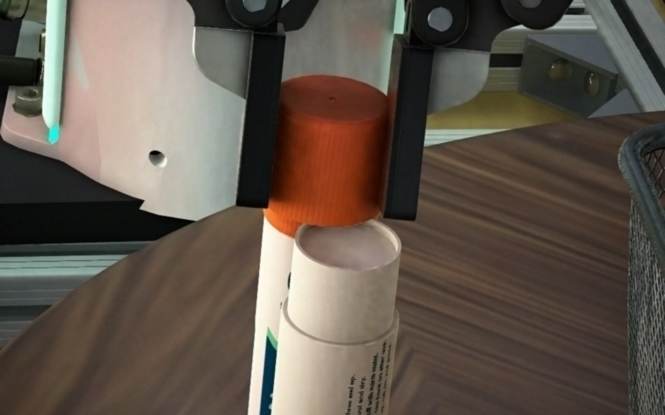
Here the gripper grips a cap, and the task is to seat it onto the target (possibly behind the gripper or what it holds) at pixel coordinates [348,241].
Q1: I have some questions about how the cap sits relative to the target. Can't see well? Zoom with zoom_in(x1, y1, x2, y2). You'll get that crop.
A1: zoom_in(190, 50, 460, 320)
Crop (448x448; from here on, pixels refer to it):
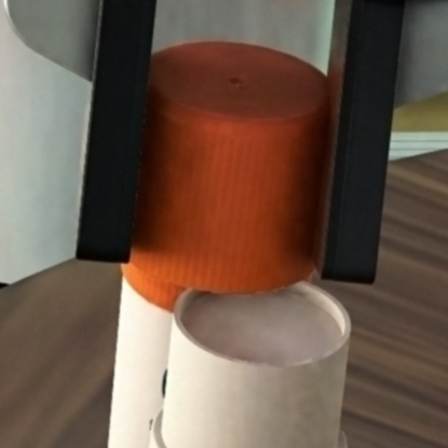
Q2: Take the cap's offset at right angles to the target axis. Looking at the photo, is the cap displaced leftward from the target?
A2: Yes
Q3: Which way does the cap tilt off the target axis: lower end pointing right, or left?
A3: Left
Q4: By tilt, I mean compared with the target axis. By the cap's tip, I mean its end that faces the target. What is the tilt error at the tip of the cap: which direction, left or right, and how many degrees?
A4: Left, 2°
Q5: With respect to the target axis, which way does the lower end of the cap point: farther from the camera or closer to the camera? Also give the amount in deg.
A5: 4 degrees closer
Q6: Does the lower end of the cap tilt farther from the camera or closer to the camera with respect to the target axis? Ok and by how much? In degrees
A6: 4 degrees closer
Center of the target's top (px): x=262, y=317
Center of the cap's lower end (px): x=215, y=246
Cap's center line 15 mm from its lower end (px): x=228, y=145
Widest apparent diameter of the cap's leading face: 208 px
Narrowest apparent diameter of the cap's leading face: 92 px
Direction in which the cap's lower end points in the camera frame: [-0.12, 0.89, 0.45]
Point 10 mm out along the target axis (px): x=269, y=254
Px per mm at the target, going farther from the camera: 3.9
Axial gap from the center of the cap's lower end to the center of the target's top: 10.2 mm
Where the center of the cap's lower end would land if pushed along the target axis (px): x=208, y=311
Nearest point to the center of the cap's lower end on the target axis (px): x=269, y=253
